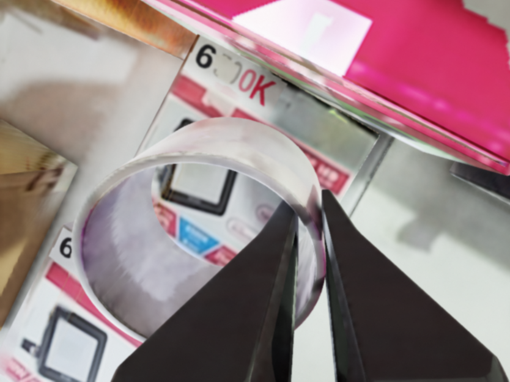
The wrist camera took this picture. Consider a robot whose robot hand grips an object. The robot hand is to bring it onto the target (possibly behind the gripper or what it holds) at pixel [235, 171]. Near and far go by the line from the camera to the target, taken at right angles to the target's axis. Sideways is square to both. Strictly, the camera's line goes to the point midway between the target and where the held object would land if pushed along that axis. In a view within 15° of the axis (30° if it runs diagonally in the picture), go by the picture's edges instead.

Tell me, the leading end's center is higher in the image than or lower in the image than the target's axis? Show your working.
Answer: Leading end at [233, 202], target at [235, 171]
Gap along the axis ≈ 16.6 mm
Pushed straight on, it lands at [246, 195]
Its miss has a component of 25.9 px toward the bottom of the picture
Scale that way ≈ 1.97 px/mm
Offset = 25.9 / 1.97 = 13.1 mm
=> lower
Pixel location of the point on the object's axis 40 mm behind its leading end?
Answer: [204, 261]
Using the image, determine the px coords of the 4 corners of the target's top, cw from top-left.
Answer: [198, 28], [382, 133], [273, 315], [107, 204]
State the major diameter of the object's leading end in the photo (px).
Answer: 178 px
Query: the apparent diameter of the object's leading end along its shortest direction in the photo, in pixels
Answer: 154 px
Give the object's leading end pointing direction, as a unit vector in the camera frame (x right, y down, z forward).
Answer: [-0.01, -0.32, 0.95]
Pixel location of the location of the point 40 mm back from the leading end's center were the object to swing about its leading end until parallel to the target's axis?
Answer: [185, 227]
